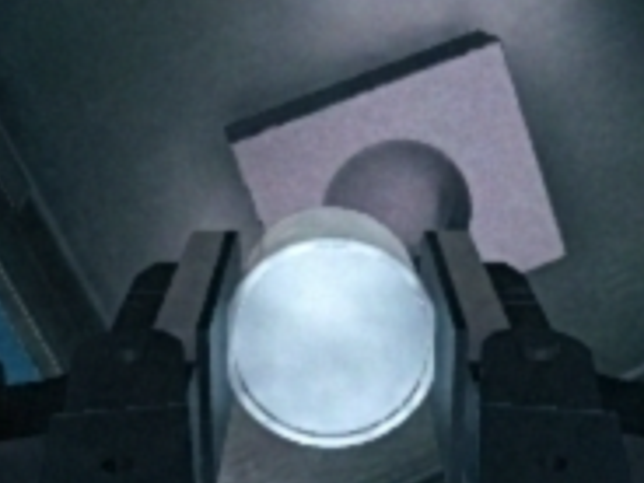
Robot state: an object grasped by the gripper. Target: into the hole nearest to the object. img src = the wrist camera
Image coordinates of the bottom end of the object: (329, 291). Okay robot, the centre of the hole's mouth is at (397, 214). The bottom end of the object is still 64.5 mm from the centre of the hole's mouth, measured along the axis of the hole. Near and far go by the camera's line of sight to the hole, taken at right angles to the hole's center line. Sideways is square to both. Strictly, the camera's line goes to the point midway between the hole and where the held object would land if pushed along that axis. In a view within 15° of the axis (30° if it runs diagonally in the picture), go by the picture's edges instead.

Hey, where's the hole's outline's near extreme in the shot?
(359, 151)

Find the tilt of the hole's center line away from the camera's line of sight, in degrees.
20 degrees

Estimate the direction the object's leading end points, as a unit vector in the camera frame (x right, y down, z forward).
[-0.02, -0.18, 0.98]

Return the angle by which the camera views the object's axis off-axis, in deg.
18 degrees

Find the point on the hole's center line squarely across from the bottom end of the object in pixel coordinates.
(482, 323)

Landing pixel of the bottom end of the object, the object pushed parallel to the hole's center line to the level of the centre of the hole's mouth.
(284, 188)

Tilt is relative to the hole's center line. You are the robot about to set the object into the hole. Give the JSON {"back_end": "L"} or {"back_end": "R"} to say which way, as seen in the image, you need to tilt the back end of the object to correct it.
{"back_end": "R"}

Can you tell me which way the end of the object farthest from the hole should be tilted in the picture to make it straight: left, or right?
Right

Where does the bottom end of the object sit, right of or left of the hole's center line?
Left

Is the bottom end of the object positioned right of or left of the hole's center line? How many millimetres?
Left, 18.2 mm

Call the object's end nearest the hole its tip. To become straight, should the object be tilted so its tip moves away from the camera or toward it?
It should be tilted so its tip moves toward the camera.

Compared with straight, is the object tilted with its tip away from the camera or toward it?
It's tilted with its tip away from the camera.

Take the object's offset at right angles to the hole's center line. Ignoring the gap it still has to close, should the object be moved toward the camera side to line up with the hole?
No

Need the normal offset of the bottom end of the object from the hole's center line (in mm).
26.3 mm
